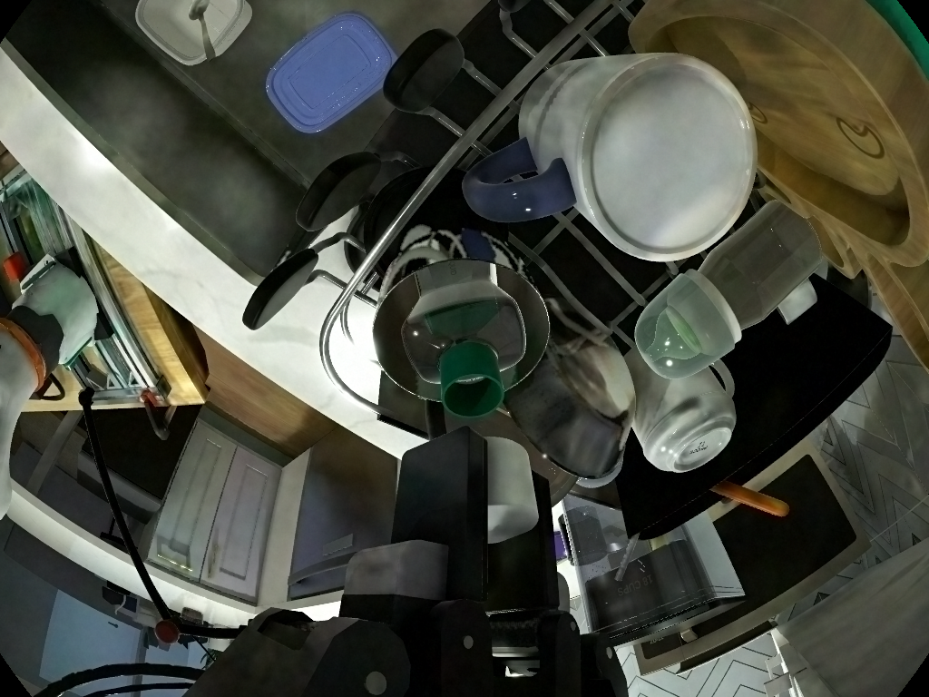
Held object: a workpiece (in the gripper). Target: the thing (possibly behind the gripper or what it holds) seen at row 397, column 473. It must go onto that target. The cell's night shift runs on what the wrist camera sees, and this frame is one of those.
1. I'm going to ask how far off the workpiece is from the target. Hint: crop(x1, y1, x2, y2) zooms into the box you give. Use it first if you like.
crop(340, 270, 620, 550)
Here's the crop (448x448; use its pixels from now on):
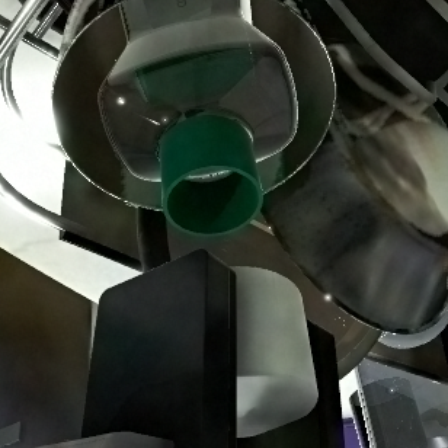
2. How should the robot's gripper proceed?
Swing the workpiece's back end 3° to the right, pivoting on its leading end. Move the workpiece 0.0051 m further from the camera. Then slide it straight on.
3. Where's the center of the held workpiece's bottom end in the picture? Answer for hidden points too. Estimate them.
(230,309)
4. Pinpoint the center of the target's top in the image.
(213,203)
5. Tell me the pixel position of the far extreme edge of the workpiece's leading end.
(235,345)
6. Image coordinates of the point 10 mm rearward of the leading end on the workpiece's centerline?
(235,363)
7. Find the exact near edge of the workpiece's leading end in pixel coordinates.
(223,266)
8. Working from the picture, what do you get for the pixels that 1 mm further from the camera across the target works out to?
3.4
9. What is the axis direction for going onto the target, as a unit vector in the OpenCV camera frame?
[-0.09, -0.63, 0.77]
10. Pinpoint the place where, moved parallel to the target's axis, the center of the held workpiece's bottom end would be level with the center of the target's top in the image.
(211,185)
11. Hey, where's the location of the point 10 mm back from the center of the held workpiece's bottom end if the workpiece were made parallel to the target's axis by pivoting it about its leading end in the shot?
(238,363)
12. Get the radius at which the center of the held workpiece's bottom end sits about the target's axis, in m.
0.0051 m
